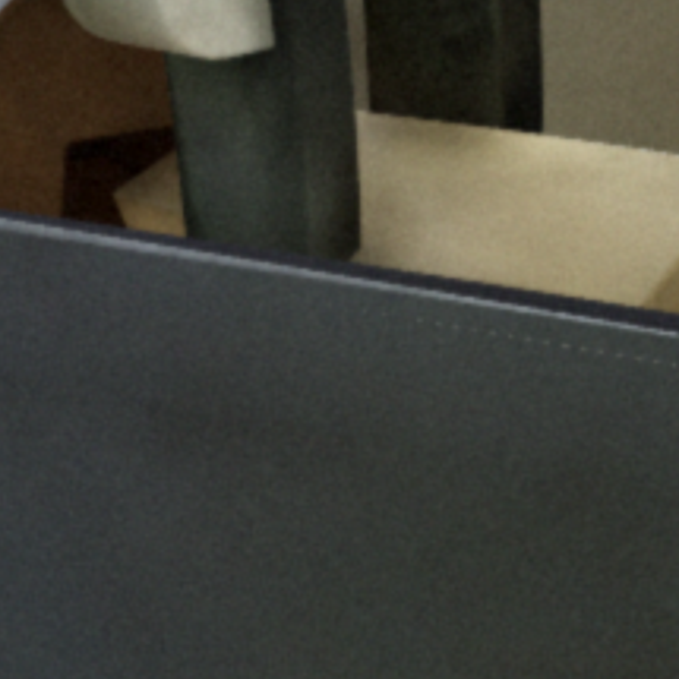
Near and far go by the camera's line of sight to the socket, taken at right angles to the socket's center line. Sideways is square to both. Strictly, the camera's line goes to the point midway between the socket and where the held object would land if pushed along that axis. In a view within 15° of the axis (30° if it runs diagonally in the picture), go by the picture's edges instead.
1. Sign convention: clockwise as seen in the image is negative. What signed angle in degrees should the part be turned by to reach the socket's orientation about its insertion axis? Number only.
-23
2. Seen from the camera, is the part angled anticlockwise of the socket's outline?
Yes
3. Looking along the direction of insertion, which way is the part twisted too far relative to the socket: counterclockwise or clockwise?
counterclockwise
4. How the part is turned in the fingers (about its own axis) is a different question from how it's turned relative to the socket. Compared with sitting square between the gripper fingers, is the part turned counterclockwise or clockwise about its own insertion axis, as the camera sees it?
Counterclockwise
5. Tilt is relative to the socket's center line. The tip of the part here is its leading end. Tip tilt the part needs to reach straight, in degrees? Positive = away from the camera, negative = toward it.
-10°
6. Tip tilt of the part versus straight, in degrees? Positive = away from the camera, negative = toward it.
+10°
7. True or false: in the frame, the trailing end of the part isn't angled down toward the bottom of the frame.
True
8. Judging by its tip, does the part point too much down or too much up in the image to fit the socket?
down
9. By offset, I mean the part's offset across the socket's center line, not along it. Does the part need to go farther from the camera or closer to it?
Closer to the camera, by 4.1 mm.
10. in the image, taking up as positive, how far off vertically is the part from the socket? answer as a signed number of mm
+3.5 mm
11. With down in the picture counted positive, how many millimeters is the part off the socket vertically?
-3.5 mm
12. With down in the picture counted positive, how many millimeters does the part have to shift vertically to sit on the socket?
3.5 mm
